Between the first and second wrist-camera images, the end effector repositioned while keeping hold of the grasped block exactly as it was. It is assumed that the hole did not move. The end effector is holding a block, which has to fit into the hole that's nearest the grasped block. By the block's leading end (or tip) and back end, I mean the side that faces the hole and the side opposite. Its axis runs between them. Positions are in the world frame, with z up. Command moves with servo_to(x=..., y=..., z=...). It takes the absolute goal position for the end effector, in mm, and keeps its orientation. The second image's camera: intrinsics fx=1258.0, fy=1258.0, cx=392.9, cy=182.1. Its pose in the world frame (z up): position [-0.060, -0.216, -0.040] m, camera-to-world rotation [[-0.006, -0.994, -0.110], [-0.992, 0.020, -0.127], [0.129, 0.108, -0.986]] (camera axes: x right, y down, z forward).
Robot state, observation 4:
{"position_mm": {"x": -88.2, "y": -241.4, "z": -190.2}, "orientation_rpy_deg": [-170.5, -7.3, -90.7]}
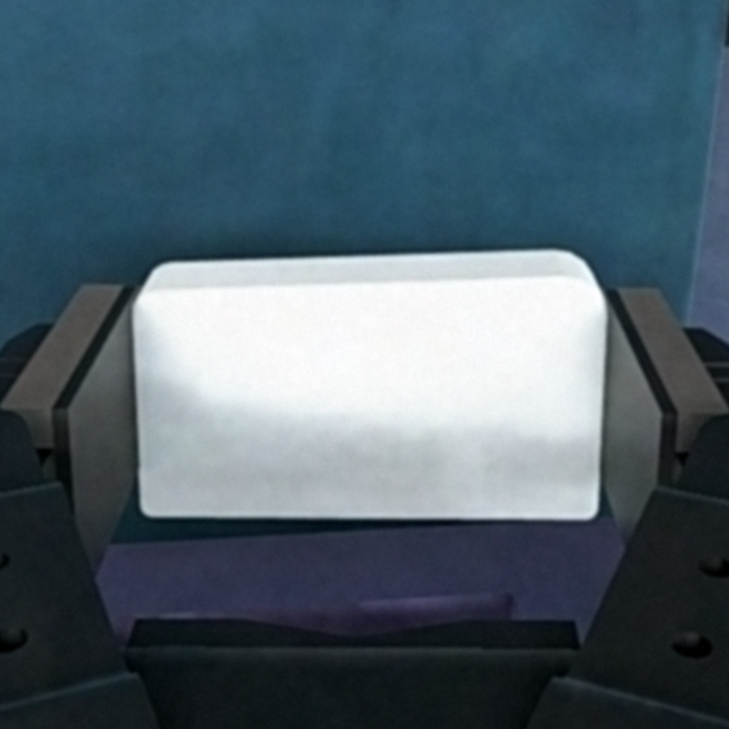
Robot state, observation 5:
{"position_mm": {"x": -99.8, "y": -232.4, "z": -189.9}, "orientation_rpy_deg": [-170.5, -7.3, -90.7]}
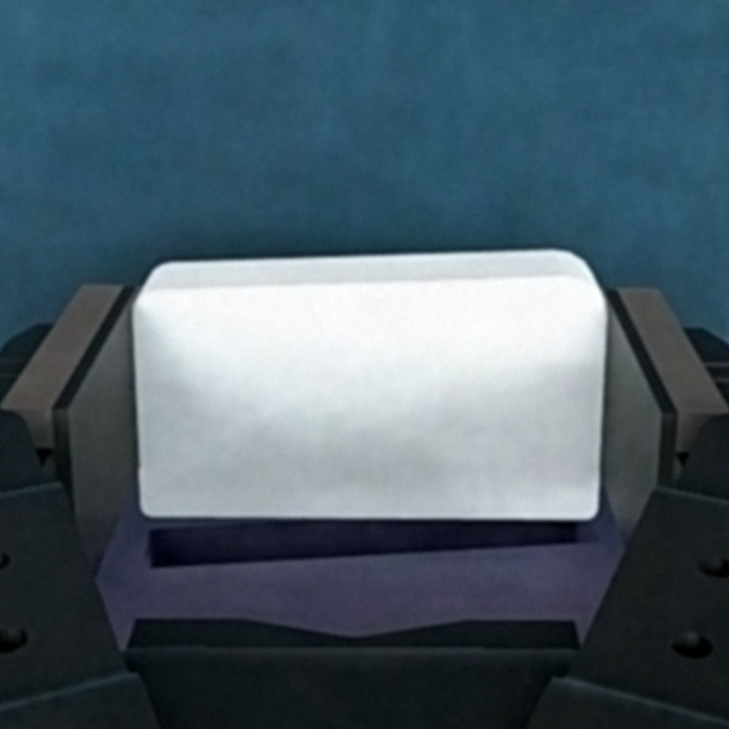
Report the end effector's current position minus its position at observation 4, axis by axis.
{"x": -11.6, "y": 9.0, "z": 0.3}
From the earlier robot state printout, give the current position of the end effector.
{"x": -99.8, "y": -232.4, "z": -189.9}
